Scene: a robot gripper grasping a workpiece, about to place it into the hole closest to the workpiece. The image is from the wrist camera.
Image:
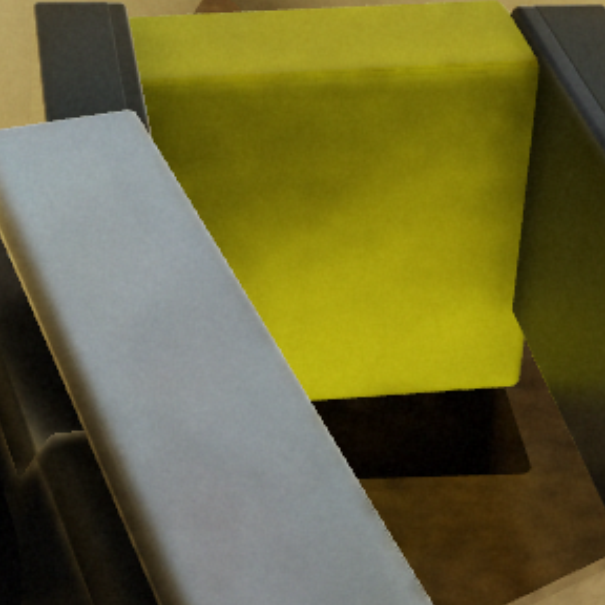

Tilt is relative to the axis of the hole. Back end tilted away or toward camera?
away
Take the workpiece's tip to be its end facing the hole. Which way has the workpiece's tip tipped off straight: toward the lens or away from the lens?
Toward the lens, by 5°.
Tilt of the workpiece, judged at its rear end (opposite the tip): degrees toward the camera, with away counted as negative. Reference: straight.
-5°
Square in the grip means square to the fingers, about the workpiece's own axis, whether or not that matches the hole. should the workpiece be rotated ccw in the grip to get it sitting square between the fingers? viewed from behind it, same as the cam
no
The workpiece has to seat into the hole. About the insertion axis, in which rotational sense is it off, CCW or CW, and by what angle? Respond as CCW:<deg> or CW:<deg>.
CCW:7
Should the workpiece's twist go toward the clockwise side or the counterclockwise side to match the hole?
clockwise
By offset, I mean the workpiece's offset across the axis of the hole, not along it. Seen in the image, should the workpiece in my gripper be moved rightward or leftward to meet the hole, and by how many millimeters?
Rightward, 1 mm
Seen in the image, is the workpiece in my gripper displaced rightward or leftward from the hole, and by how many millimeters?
Leftward, 1 mm
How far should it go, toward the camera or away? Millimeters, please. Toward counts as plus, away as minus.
+1 mm
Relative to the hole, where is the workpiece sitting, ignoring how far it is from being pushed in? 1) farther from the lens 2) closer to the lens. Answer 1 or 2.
1
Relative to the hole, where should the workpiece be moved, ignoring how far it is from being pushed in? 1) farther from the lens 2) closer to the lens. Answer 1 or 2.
2
